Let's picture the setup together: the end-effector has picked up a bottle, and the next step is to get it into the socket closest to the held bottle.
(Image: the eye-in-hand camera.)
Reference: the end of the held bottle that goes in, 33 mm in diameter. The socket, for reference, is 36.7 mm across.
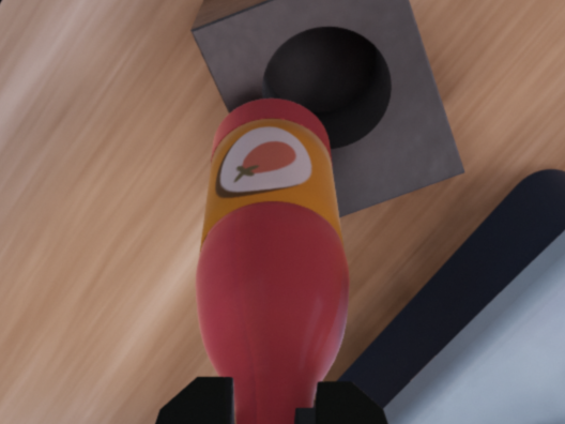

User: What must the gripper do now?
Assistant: Tilt the bottle's rear end 8 degrees to the near side, pivoting on its leading end. Shift the bottle 17 mm right and 14 mm to the near side. Then slide it straight in.
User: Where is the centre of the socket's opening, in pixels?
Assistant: [326, 90]
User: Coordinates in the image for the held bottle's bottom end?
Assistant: [271, 146]
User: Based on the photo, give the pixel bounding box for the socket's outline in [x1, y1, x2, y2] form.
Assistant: [262, 26, 391, 149]
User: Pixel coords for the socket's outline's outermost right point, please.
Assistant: [391, 83]
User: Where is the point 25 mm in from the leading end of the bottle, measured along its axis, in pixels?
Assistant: [271, 200]
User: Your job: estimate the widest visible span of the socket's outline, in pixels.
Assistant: 129
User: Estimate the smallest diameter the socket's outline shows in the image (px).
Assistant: 121
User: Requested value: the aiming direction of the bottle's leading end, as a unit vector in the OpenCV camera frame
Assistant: [-0.06, -0.50, 0.86]
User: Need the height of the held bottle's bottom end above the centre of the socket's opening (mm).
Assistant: 4
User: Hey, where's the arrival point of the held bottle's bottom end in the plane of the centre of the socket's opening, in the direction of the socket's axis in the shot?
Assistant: [271, 141]
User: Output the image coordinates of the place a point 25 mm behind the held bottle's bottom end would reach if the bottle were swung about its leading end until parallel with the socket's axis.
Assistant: [271, 187]
